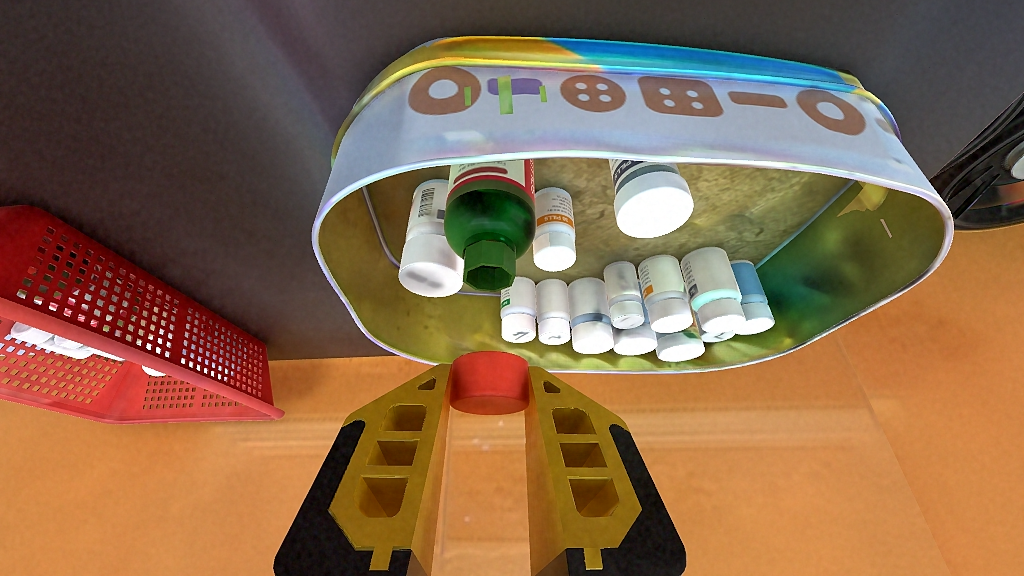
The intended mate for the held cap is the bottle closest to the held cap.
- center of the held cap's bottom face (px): (490, 364)
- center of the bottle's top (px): (489, 278)
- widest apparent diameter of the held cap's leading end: 77 px
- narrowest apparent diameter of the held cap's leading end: 27 px
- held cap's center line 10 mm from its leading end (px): (490, 392)
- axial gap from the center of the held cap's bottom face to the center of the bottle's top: 36.5 mm
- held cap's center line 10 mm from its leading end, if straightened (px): (489, 392)
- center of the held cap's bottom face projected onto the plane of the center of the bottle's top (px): (493, 278)
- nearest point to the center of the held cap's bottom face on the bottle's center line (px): (485, 364)
